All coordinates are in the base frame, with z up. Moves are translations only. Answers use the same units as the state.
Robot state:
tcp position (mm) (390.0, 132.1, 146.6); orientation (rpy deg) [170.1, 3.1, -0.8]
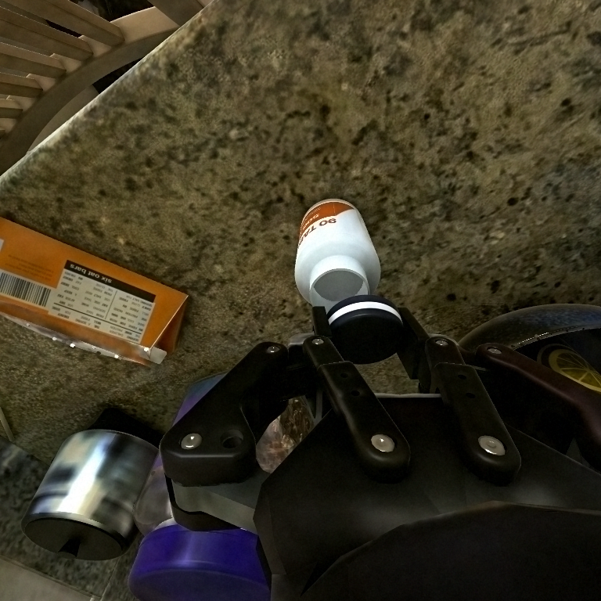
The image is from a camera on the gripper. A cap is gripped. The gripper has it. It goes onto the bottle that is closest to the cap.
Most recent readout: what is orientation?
[170.1, 3.1, -0.8]

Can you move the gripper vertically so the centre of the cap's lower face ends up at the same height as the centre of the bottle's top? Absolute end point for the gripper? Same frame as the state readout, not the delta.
(390.0, 132.1, 142.4)

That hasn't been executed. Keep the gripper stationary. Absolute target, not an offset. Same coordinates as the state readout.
(390.0, 132.1, 146.6)
